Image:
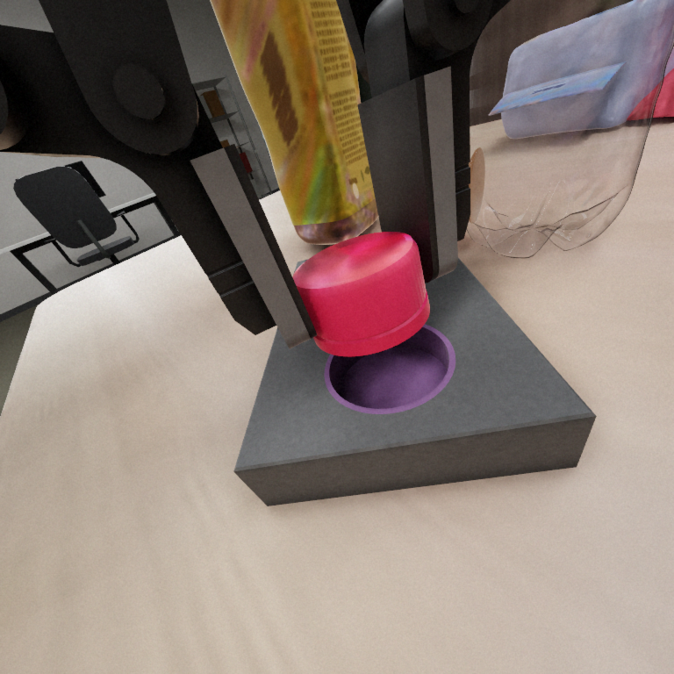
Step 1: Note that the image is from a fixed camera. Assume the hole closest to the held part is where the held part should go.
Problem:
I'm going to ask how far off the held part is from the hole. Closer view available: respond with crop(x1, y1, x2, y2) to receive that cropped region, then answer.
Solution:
crop(220, 200, 480, 460)
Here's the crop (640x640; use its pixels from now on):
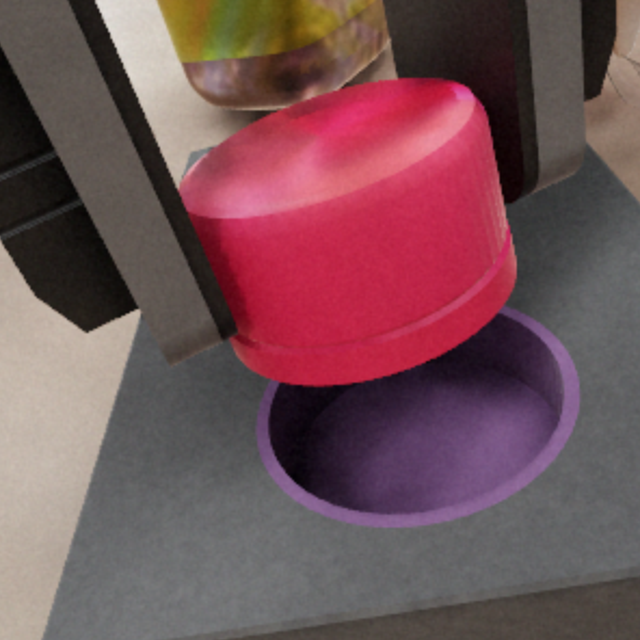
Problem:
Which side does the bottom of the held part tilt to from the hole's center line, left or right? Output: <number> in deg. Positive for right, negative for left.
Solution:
2
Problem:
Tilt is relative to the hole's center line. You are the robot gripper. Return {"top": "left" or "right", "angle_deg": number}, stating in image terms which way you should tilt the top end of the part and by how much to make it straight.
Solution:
{"top": "right", "angle_deg": 2}
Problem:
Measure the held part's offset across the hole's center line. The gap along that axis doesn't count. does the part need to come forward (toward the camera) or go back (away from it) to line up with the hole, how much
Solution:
forward, 2 mm
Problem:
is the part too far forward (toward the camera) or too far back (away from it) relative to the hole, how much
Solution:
too far back, 2 mm
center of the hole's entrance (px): x=407, y=392
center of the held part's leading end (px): x=366, y=289
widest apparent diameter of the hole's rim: 299 px
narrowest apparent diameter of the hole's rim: 205 px
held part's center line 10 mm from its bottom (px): x=340, y=203
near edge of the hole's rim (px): x=439, y=509
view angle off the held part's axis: 60°
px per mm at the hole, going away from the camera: 6.0
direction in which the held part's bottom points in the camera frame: [0.31, 0.79, 0.53]
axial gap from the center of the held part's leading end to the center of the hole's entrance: 14 mm
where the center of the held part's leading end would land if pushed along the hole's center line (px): x=392, y=386
